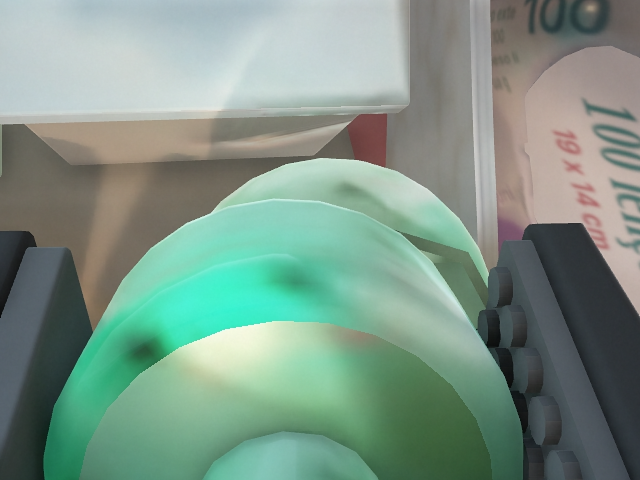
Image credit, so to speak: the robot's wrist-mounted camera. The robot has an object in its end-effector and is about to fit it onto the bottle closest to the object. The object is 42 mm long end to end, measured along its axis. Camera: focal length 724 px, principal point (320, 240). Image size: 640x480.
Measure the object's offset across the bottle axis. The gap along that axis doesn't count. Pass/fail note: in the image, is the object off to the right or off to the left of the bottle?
Off to the left
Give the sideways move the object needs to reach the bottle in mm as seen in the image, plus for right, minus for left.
+15.2 mm
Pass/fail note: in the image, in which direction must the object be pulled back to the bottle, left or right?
Right
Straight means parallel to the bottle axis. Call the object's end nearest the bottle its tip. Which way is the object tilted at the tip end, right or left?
Right
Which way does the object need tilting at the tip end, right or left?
Left
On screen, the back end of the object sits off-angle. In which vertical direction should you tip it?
Up
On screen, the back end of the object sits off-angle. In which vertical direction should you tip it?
Up
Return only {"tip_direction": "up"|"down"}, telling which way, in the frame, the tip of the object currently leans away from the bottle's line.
{"tip_direction": "up"}
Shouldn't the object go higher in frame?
Yes
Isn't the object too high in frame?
No
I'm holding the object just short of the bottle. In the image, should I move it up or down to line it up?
up
